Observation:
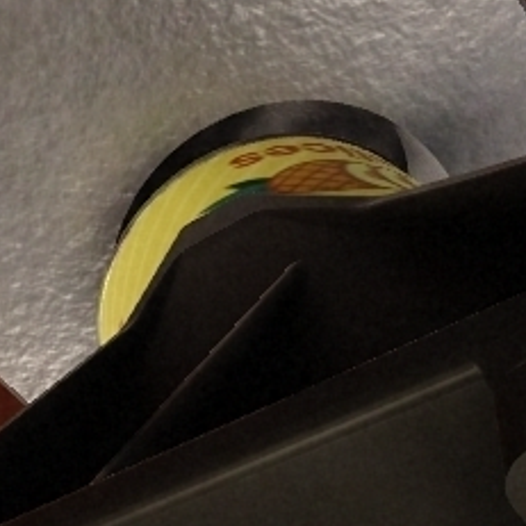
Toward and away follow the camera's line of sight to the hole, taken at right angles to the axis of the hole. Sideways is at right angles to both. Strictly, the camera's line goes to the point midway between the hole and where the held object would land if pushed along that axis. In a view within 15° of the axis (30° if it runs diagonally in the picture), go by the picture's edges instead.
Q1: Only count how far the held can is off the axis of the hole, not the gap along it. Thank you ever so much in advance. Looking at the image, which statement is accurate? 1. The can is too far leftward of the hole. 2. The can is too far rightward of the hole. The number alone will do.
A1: 1
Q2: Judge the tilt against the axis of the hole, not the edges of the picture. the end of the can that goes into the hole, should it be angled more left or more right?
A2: right
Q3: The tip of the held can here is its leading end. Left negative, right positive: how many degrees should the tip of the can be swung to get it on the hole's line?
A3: 6°
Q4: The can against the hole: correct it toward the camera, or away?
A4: toward the camera
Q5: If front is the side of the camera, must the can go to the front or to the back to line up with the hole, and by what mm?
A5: To the front, 1 mm.
